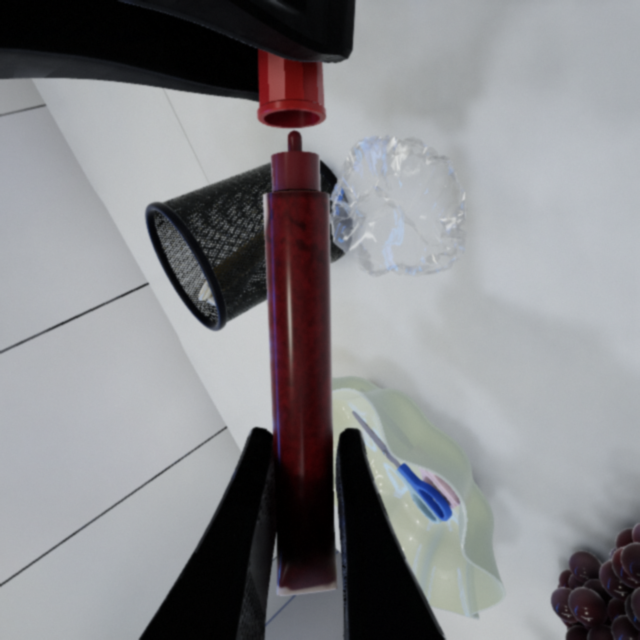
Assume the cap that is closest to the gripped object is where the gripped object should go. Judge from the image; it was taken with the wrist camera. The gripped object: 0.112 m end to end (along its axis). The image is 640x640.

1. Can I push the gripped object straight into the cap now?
Yes. It's lined up and straight, so slide it straight in.
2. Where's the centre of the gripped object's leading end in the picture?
[294, 130]
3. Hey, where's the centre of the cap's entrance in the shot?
[292, 119]
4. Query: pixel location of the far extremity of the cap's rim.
[292, 127]
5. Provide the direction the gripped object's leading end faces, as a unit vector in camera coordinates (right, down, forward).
[-0.02, -0.99, -0.17]
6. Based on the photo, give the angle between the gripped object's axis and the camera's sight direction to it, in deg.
75°
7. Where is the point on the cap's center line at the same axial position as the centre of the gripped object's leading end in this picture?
[292, 130]
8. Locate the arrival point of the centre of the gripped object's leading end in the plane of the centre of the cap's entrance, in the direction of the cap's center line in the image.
[294, 119]
